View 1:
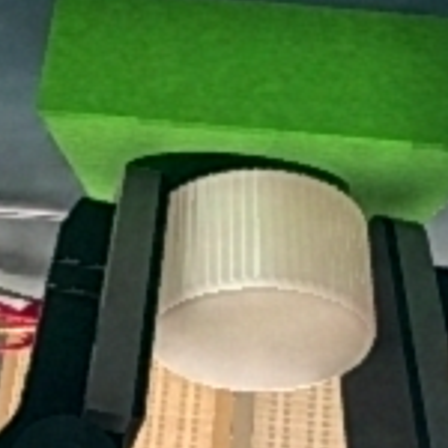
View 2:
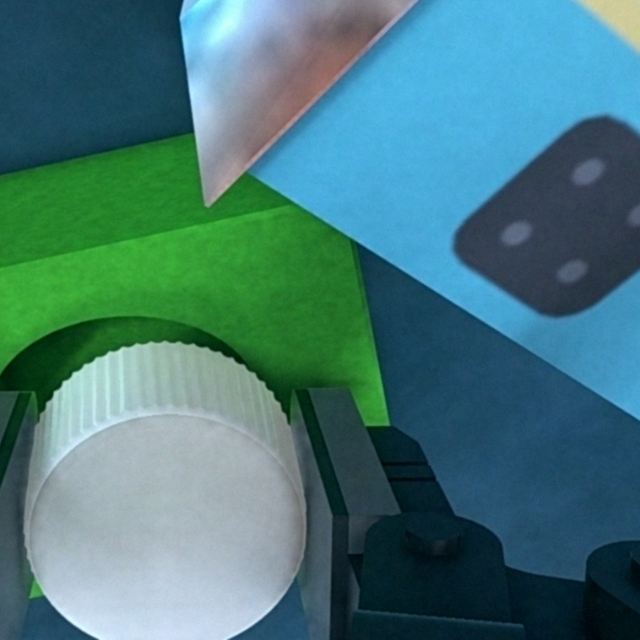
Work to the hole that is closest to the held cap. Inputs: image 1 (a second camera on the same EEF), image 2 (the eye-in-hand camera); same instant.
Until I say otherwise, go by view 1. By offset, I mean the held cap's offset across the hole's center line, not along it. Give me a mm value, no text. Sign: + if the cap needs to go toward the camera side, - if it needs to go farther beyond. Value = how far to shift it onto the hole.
3.0
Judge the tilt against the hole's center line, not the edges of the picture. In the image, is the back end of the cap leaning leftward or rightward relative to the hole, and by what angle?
Rightward, 4°
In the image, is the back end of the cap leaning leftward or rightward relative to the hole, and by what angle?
Rightward, 4°
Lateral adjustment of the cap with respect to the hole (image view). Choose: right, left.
Left
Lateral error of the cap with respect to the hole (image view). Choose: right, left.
Right
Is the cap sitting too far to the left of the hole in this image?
No
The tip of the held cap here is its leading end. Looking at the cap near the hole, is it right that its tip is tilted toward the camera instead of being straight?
No
